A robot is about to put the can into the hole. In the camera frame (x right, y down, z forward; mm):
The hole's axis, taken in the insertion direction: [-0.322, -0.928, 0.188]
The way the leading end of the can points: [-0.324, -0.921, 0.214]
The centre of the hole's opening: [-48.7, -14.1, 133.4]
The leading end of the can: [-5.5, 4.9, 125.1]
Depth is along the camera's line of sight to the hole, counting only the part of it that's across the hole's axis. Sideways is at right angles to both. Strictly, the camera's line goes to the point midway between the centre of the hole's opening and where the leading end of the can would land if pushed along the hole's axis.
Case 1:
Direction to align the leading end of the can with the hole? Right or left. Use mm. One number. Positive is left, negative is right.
33.6
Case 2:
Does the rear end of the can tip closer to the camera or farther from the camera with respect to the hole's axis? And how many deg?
closer, 1.5°
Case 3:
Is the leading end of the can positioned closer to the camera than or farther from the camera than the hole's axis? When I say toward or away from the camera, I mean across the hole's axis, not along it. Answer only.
closer
